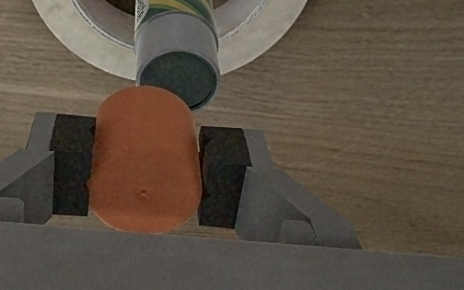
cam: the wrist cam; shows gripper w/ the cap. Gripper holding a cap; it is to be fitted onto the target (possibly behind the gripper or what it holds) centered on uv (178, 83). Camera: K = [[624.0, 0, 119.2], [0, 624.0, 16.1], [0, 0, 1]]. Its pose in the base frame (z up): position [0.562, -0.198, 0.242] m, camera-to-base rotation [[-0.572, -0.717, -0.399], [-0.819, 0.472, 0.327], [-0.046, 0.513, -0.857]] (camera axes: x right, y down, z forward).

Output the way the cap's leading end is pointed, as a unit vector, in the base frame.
[-0.05, 0.04, -1.00]
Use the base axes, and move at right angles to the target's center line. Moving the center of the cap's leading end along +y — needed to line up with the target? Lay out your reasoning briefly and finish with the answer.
Move right ≈ 9.6 mm, along [-0.53, -0.85, 0.00]
Move to the far side ≈ 0.7 mm, along [-0.85, 0.53, 0.00]
y: 9.6 × -0.85 + 0.7 × 0.53 = -7.8 mm
Answer: no
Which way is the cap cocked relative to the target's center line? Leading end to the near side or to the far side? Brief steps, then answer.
Leading end at (143, 128)
20 mm back along its center line: (143, 181)
If it were straight, that would be at (142, 185)
The difference has a component of 4.0 px to the near side
At about 3.12 px/mm, that's 4.0 / 3.12 = 1.3 mm
Its rear end leans asin(1.3 / 20) = 4° that way, so its leading end points to the far side
Answer: far side
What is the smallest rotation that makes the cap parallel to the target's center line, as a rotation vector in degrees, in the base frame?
[-3, -3, 0]
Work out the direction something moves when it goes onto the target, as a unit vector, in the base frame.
[0.00, 0.00, -1.00]
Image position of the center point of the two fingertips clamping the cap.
(146, 140)
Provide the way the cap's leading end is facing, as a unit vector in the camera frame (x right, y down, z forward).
[0.04, -0.46, 0.89]
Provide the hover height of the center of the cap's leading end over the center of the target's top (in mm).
20.0 mm
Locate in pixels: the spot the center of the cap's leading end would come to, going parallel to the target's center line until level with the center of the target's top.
(144, 81)
